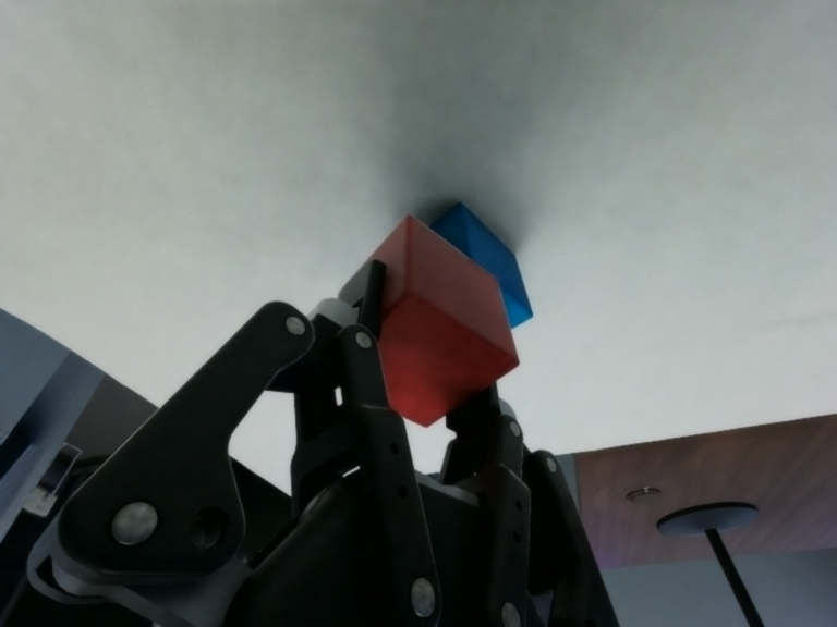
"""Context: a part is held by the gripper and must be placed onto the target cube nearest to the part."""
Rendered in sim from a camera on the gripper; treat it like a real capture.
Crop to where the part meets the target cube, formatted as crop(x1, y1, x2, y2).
crop(180, 90, 630, 540)
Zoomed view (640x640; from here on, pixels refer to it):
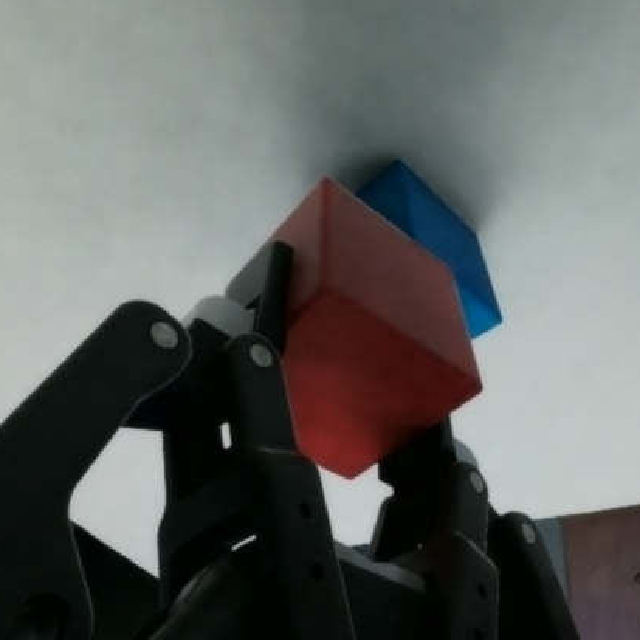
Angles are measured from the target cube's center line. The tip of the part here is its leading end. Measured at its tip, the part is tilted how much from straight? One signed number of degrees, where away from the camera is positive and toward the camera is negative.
+5°
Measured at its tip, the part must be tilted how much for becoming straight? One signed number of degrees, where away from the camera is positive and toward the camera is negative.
-5°
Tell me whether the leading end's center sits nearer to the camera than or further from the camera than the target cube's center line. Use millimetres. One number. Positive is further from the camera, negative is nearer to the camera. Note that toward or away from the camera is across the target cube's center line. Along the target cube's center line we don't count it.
-27.1
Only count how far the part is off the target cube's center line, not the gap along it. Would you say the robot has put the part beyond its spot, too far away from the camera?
No
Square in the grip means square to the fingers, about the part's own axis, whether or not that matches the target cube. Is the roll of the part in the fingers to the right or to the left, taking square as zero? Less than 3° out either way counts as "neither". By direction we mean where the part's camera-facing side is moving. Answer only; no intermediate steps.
neither
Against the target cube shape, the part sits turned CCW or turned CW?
CCW
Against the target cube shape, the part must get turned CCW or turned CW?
CW
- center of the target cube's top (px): (403, 323)
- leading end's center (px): (337, 277)
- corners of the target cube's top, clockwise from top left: (299, 324), (413, 241), (505, 323), (394, 387)
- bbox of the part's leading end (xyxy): [224, 171, 453, 358]
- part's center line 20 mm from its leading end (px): (338, 320)
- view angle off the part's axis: 37°
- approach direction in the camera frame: [-0.02, -0.71, 0.70]
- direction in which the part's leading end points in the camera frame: [-0.01, -0.66, 0.75]
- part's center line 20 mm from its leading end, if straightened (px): (339, 325)
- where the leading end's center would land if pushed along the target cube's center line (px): (337, 269)
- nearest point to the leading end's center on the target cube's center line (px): (404, 332)
